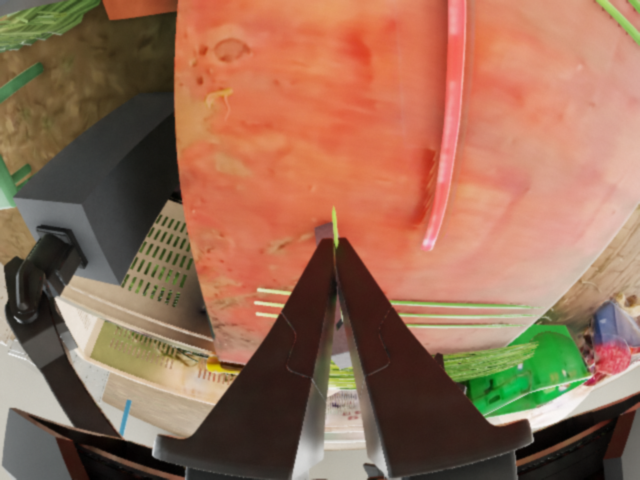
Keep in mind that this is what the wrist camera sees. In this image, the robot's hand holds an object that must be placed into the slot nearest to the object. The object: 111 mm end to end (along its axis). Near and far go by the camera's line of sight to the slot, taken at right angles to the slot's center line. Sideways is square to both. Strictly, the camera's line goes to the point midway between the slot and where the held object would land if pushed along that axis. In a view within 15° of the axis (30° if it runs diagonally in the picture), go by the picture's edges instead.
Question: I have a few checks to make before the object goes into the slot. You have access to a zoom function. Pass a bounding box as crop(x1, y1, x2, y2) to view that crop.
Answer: crop(270, 260, 370, 360)
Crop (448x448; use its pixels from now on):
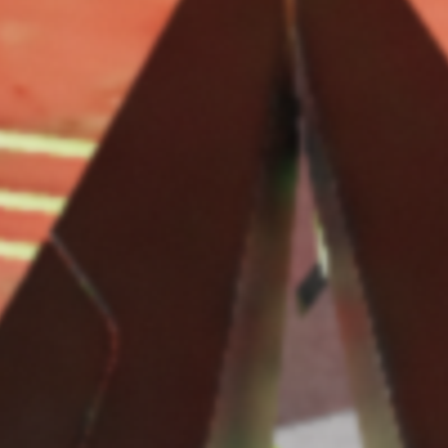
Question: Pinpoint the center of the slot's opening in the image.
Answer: [311, 287]
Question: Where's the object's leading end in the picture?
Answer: [325, 271]
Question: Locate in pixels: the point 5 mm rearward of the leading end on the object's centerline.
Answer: [324, 261]
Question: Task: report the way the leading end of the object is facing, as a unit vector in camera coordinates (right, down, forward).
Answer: [0.09, 0.51, 0.85]
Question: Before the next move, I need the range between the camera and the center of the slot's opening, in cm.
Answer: 18.3 cm
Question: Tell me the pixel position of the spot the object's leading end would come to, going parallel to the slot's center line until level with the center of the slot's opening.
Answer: [331, 280]
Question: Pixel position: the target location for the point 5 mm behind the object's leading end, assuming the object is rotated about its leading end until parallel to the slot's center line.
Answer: [314, 254]
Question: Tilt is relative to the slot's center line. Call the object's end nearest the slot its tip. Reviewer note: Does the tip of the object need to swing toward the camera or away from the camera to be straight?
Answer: The tip needs to swing 20° toward the camera.
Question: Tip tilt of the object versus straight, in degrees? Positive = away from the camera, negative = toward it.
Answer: +20°
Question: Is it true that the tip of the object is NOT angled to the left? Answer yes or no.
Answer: no
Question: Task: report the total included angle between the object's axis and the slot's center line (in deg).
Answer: 21
